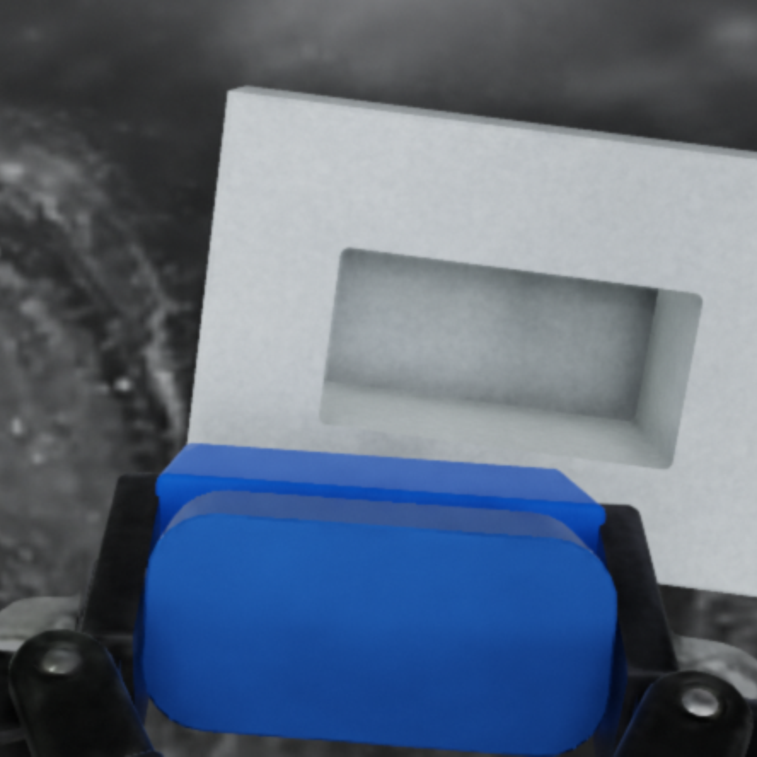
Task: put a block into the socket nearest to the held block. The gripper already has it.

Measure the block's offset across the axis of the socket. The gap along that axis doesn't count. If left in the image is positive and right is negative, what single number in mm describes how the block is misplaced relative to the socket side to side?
+30.5 mm
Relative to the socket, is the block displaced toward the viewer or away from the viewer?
Away from the viewer
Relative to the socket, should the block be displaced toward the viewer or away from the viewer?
Toward the viewer
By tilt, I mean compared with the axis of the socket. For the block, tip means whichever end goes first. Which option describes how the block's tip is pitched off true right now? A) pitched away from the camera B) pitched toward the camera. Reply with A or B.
A
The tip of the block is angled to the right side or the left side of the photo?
It is angled to the left side.
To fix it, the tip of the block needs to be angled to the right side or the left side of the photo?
It needs to be angled to the right side.
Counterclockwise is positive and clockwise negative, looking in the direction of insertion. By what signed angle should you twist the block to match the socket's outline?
-3.6°
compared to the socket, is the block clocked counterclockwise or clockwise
counterclockwise
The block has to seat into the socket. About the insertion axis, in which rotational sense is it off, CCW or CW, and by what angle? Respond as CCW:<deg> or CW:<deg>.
CCW:3.6
